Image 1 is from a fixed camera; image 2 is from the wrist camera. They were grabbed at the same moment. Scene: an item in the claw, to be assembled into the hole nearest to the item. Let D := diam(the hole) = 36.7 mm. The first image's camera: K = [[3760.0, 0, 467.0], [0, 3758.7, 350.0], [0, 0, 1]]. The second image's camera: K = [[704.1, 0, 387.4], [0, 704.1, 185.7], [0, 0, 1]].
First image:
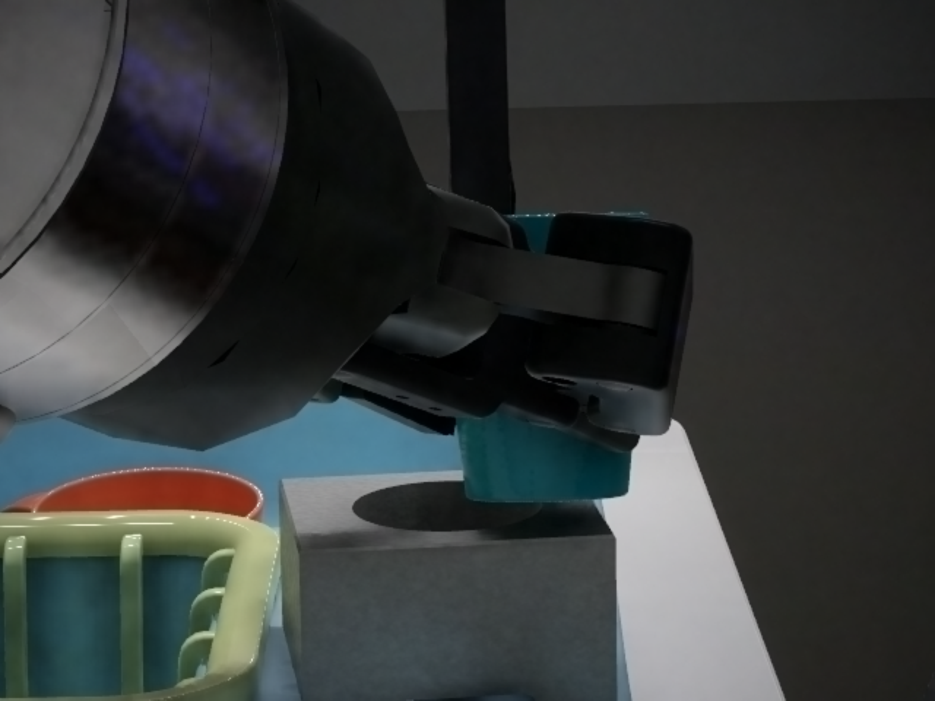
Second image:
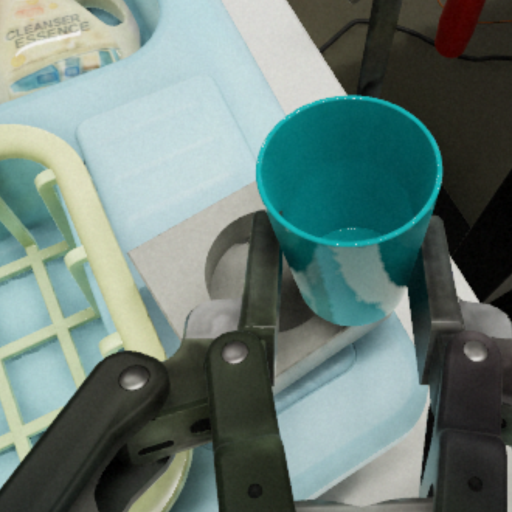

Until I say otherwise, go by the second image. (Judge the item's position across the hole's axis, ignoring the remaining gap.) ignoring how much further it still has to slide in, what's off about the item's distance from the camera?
it's too close
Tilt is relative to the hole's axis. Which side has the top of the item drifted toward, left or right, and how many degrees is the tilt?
Left, 7°
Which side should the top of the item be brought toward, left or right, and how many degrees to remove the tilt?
Right, 7°
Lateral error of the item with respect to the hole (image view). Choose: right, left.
Right
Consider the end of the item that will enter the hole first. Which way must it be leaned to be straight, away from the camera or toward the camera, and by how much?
Away from the camera, 10°
